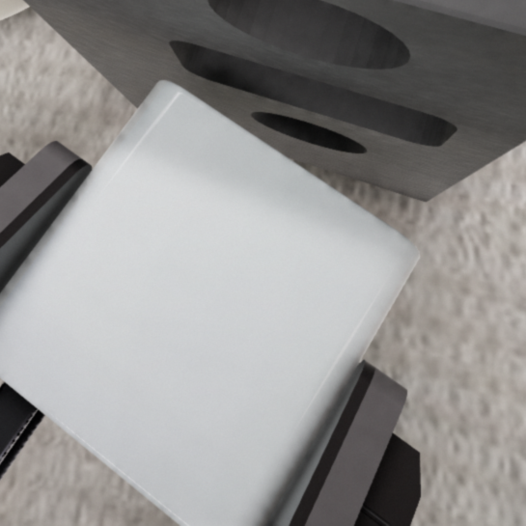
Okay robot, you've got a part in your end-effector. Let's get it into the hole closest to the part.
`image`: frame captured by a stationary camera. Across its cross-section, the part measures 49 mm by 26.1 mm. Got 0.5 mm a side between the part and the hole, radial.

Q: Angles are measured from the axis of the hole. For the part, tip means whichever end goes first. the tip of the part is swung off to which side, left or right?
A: right
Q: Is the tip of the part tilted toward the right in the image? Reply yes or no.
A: yes
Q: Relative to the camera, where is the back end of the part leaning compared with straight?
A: Toward the camera
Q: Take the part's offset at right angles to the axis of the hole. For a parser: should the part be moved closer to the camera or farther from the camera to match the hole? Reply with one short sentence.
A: It should be moved farther from the camera.
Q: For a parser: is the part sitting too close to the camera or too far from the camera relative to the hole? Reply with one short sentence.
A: It is too close to the camera.
